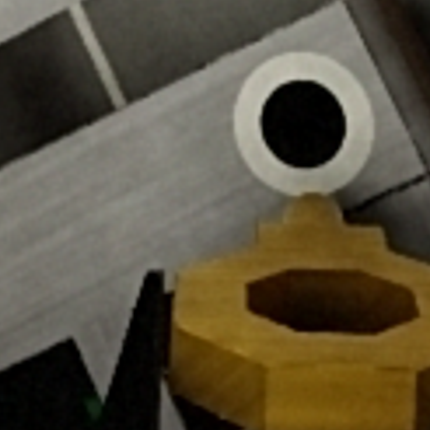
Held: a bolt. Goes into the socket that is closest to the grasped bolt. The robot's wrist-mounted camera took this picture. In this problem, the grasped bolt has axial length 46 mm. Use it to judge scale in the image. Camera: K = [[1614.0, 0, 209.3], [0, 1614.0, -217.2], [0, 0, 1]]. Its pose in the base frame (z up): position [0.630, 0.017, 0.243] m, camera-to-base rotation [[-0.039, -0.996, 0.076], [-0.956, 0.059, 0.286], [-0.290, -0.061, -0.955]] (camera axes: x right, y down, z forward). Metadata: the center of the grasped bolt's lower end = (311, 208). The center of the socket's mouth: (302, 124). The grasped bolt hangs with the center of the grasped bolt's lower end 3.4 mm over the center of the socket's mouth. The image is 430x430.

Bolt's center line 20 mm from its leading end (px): (321, 280)
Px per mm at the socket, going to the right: 9.3
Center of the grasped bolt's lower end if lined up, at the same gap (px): (295, 128)
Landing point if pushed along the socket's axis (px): (318, 202)
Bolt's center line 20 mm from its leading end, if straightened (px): (260, 251)

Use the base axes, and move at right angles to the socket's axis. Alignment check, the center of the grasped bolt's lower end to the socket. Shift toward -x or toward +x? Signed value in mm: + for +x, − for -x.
8

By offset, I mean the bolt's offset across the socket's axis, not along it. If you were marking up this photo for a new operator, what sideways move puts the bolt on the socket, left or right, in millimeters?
Left, 2 mm

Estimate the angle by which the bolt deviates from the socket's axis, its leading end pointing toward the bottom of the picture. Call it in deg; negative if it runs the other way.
-7

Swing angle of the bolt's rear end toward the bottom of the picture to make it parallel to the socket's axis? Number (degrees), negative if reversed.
-7

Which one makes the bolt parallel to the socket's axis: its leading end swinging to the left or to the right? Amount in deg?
16 degrees right

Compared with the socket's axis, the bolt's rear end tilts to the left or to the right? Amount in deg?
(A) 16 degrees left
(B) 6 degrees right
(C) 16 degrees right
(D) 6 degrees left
C

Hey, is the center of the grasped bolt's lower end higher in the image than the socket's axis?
No

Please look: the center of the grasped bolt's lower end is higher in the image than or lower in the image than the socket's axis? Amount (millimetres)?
8 mm lower

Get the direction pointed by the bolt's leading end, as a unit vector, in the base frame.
[0.13, 0.27, -0.95]

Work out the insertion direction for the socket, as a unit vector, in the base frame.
[0.00, 0.00, -1.00]

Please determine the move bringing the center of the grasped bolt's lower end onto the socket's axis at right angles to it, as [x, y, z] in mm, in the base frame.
[8.1, 1.3, 0.0]
